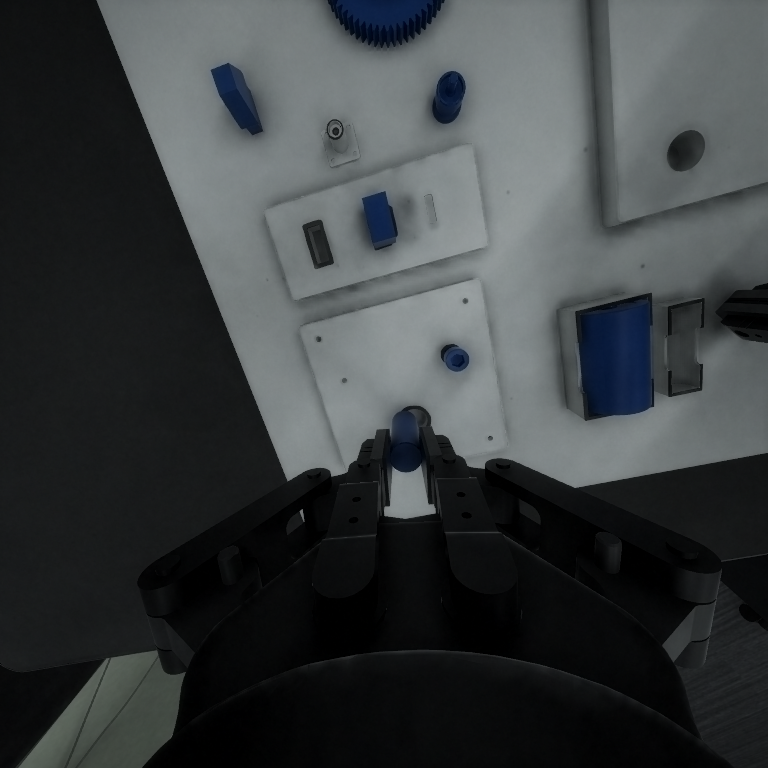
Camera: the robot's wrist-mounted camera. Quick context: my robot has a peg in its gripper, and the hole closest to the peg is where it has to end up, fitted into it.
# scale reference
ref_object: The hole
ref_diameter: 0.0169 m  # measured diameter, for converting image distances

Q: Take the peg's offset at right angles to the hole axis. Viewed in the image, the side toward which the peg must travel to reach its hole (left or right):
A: Right
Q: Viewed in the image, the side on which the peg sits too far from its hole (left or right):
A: Left
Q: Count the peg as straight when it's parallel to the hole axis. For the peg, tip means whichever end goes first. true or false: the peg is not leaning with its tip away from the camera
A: false
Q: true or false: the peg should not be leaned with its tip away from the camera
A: true
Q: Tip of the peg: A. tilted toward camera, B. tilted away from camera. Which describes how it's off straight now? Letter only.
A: B
